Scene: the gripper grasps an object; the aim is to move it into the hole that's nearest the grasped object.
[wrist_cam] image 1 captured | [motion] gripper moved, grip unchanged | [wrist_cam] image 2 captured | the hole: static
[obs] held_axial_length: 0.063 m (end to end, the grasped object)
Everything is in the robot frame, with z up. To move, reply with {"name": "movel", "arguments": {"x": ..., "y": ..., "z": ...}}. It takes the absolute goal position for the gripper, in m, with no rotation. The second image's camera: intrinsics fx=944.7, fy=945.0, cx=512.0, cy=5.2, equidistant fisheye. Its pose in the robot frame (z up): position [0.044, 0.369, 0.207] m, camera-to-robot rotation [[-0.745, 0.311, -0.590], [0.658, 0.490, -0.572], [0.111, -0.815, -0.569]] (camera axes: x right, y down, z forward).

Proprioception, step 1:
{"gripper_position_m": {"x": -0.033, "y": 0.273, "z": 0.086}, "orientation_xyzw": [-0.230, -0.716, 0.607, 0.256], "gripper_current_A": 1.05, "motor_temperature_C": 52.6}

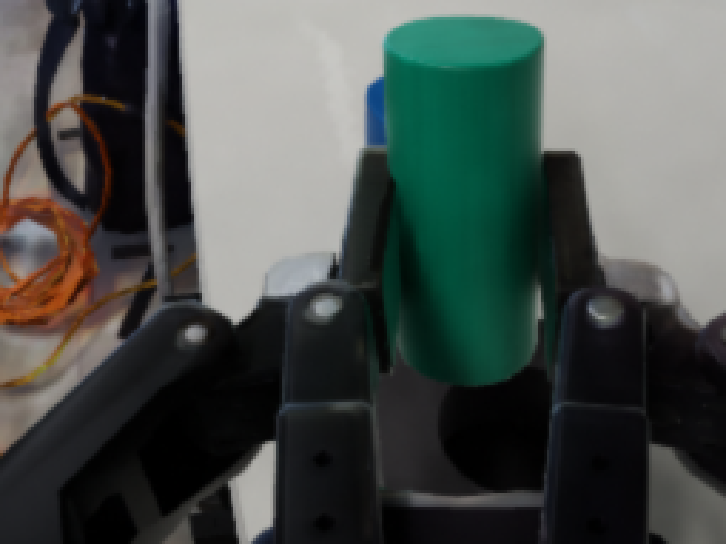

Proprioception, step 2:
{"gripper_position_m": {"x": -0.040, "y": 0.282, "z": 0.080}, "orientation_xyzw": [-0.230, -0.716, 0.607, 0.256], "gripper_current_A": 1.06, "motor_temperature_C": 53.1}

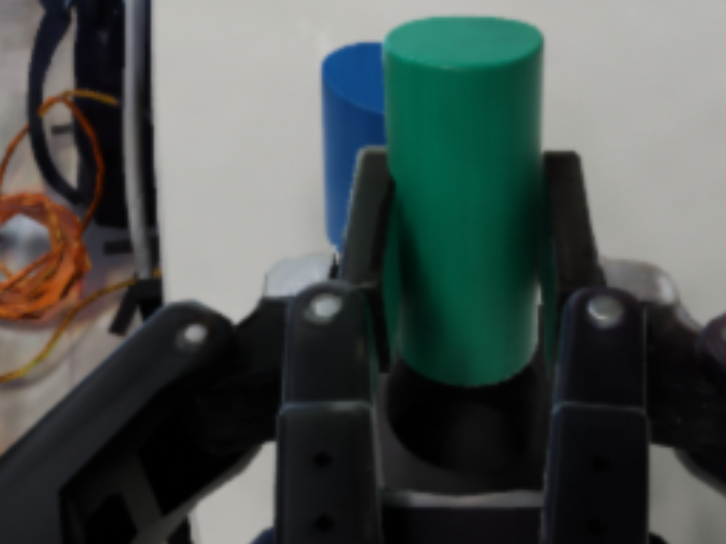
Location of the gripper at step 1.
{"x": -0.033, "y": 0.273, "z": 0.086}

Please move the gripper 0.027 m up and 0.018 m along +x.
{"name": "movel", "arguments": {"x": -0.022, "y": 0.282, "z": 0.107}}
